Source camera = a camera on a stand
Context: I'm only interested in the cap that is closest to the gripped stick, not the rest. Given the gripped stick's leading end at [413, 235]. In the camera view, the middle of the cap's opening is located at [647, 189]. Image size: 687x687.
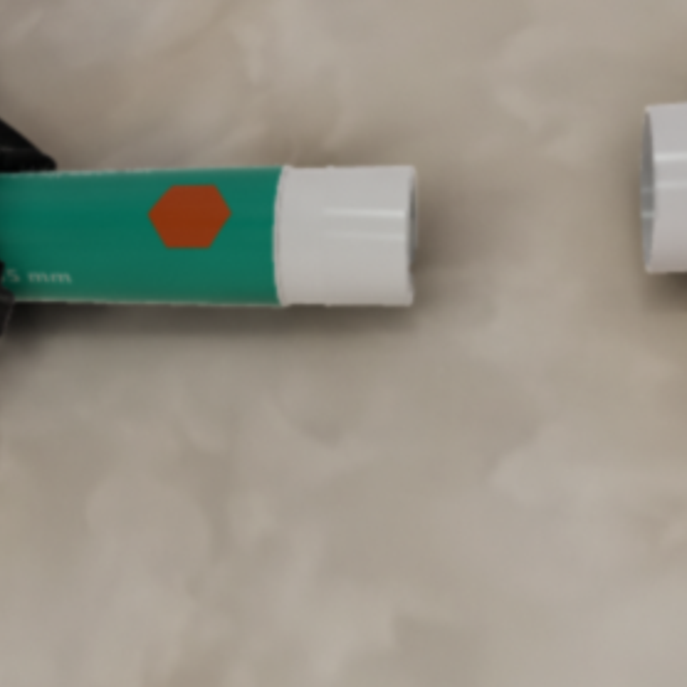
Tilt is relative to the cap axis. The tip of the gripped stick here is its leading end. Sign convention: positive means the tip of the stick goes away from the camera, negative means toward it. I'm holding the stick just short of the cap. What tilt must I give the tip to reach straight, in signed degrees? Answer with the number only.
-3.1
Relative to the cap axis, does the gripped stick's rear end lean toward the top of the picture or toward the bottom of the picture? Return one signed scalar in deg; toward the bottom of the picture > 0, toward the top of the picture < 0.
-2.7
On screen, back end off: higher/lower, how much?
Higher, 2.7°
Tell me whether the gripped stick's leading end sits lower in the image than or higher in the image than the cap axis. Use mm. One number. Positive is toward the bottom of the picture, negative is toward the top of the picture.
4.1
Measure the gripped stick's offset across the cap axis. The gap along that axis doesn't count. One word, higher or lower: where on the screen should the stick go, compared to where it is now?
higher
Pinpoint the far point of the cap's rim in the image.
[641, 191]
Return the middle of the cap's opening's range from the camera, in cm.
14.4 cm
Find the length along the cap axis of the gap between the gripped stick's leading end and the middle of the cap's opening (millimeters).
25.8 mm
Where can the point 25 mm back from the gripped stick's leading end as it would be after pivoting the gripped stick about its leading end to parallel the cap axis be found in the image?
[222, 244]
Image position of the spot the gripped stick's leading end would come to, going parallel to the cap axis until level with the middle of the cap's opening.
[647, 225]
